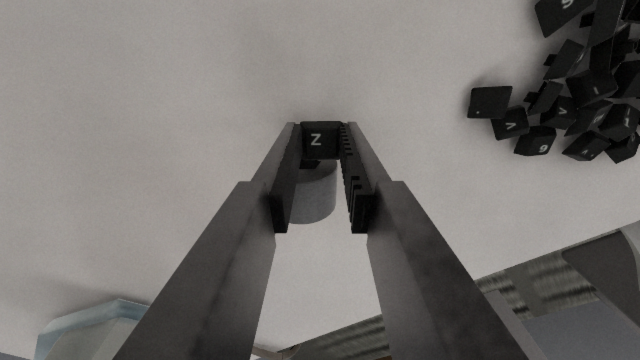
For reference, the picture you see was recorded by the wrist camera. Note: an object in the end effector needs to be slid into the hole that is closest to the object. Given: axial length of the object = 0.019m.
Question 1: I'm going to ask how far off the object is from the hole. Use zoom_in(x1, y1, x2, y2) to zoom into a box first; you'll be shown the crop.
zoom_in(230, 80, 370, 220)
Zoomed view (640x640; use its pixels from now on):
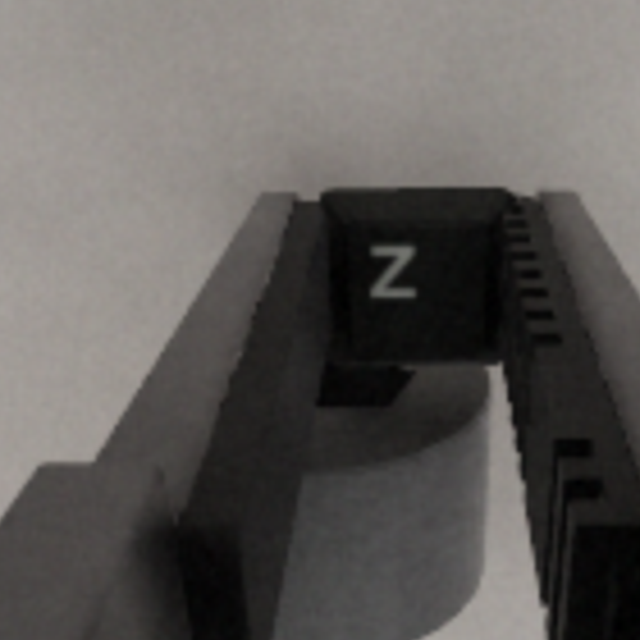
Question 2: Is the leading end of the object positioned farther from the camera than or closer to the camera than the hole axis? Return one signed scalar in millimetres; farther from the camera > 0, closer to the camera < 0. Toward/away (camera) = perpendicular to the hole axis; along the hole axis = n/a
-4.6
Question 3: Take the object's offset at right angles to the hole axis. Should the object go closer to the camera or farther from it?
Farther
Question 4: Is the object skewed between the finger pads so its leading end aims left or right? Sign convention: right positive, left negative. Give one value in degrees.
0
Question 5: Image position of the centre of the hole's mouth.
[325, 379]
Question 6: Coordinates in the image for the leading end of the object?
[418, 372]
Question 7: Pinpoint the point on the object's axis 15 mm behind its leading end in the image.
[417, 229]
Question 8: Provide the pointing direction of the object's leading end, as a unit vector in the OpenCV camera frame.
[0.01, 0.84, 0.54]
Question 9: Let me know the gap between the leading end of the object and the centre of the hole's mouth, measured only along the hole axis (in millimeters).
3.0 mm
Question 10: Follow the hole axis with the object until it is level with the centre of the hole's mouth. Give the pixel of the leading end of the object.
[418, 397]
